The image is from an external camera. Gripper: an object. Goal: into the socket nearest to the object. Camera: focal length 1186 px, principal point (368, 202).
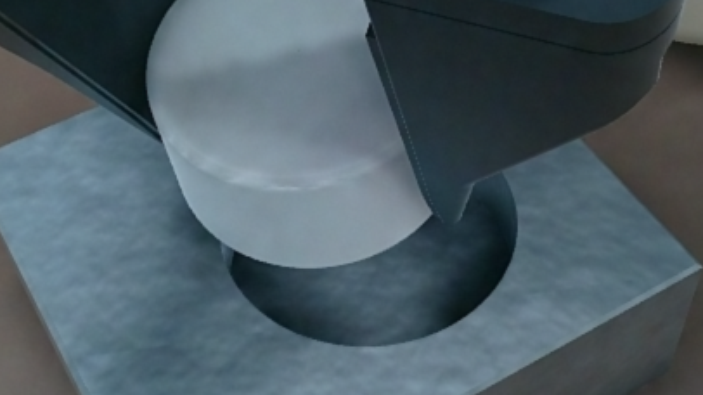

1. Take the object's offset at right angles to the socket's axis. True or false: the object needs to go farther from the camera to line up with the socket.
False
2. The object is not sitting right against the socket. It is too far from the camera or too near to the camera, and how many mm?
Too far from the camera, by 7 mm.
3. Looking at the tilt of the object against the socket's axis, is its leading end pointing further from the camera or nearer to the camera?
Further
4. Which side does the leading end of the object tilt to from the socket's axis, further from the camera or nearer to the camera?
Further
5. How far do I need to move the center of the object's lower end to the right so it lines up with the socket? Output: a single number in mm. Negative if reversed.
6
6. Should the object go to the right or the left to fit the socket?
It should go to the right.
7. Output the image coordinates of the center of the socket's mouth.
(368, 218)
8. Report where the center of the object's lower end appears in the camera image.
(318, 141)
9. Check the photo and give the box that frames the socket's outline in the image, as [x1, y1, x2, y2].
[219, 109, 516, 346]
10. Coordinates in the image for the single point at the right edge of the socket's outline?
(516, 207)
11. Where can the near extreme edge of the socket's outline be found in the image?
(379, 346)
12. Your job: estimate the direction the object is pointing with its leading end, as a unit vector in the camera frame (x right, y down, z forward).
[0.08, 0.50, 0.86]
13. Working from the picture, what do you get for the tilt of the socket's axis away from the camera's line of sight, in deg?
37°
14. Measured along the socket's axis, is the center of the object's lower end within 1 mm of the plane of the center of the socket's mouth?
No
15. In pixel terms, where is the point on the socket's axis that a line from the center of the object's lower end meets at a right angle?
(366, 179)
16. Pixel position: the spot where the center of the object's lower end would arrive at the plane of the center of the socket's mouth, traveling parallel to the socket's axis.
(322, 181)
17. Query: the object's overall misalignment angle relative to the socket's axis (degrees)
8°
